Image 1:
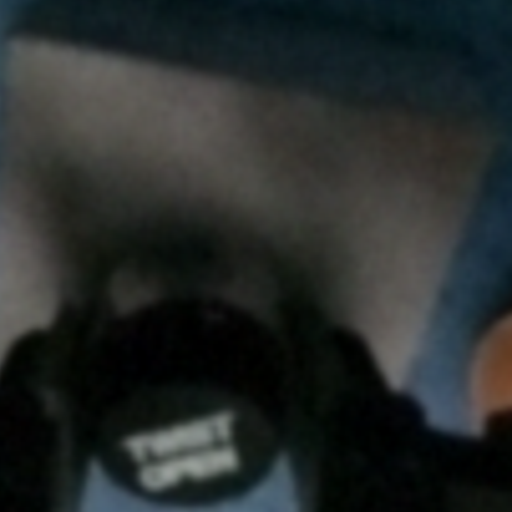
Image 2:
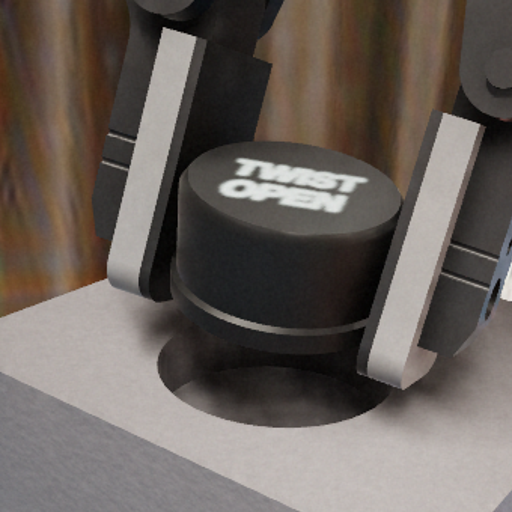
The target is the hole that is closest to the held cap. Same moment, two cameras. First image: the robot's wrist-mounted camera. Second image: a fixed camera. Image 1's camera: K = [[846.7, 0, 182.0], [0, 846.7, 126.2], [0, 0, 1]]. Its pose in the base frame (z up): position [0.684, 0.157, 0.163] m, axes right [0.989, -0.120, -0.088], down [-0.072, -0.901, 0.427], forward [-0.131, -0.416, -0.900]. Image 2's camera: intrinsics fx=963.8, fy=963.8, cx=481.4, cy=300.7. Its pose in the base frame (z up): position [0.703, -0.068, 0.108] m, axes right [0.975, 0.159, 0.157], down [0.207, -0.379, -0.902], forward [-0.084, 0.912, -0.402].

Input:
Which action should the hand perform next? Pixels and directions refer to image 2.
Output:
Tilt the held cap's back end 7° away from the camera, pivoting on its leading end. Then push it straight in.
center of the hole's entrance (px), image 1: (193, 322)
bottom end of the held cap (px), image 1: (189, 368)
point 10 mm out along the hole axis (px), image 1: (189, 357)
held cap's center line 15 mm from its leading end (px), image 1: (189, 439)
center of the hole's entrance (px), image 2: (279, 364)
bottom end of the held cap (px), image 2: (287, 289)
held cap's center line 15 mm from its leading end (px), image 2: (298, 198)
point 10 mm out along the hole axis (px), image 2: (284, 305)
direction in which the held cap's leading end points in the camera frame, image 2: [-0.20, 0.84, 0.49]
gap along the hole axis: 12.6 mm
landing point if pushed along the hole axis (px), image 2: (280, 365)
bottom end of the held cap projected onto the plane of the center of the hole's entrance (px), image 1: (195, 322)
